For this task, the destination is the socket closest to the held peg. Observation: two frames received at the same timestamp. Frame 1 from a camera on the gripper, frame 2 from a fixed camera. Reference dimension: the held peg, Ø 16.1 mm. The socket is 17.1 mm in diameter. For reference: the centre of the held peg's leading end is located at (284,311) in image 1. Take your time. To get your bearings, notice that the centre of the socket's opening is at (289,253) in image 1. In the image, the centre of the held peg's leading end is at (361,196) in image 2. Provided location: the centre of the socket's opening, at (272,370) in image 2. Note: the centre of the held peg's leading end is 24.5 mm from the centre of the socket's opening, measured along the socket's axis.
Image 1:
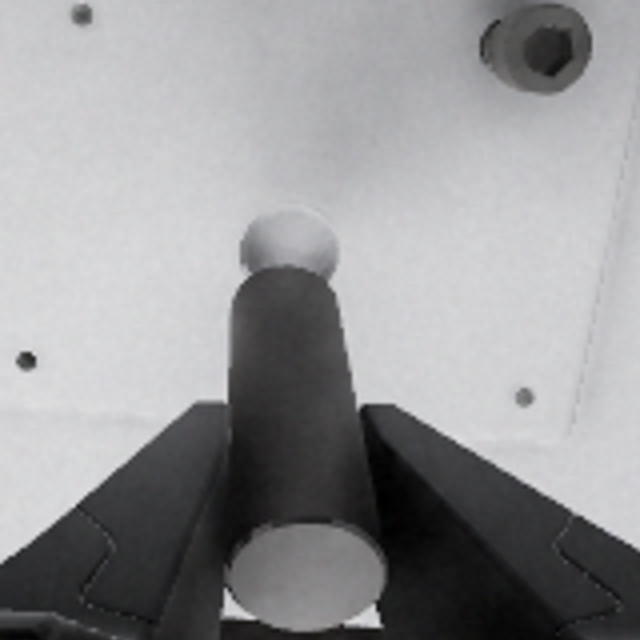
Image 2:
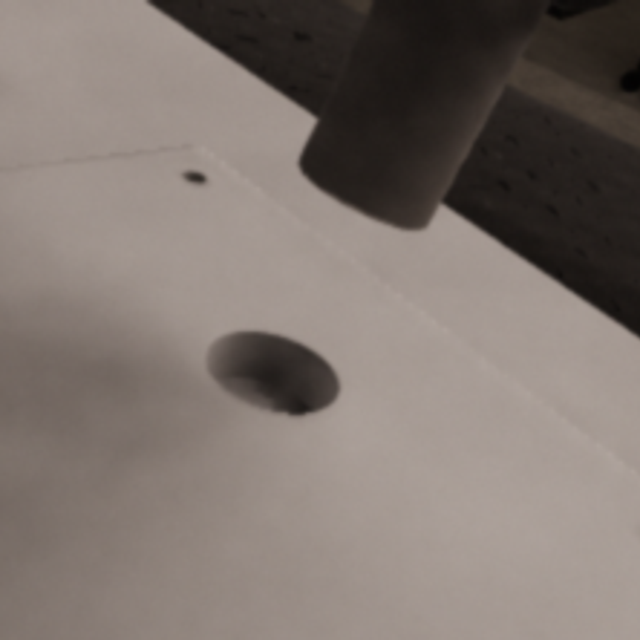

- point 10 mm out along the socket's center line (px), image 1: (294,269)
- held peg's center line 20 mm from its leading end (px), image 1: (291,395)
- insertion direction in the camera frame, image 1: [0.00, -0.26, 0.97]
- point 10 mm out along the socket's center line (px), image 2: (295,301)
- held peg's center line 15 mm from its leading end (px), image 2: (428,64)
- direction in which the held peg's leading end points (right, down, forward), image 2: [-0.40, 0.77, 0.51]
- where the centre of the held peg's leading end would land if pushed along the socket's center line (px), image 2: (299,377)
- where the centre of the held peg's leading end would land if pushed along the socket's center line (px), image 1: (274,266)
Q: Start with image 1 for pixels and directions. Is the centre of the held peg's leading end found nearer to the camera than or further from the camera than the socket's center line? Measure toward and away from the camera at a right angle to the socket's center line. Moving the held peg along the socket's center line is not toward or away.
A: further
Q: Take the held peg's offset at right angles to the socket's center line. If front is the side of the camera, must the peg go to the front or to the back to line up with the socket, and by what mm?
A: To the front, 1.5 mm.
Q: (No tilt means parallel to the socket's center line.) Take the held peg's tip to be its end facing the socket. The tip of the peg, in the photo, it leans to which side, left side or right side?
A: right
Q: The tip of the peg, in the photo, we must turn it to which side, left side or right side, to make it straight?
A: left
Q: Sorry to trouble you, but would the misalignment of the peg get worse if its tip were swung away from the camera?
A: No
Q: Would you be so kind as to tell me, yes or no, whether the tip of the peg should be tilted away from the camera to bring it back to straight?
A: Yes
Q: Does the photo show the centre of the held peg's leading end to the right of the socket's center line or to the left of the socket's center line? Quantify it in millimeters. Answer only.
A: left, 3.1 mm
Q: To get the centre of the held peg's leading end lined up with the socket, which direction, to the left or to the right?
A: right
